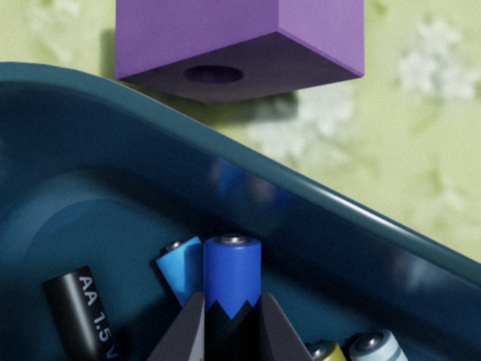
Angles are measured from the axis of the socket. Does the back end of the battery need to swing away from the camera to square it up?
No
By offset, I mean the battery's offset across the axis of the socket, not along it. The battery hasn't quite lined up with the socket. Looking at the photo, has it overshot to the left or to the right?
It has overshot to the right.
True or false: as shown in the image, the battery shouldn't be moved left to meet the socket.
False
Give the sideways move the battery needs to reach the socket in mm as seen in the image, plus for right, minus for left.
-4.8 mm
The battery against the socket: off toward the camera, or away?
away
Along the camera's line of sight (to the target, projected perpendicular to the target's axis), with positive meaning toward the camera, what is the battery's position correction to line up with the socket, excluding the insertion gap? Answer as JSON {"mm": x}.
{"mm": 2.6}
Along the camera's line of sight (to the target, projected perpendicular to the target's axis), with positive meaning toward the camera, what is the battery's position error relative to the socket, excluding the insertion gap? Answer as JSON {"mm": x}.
{"mm": -2.6}
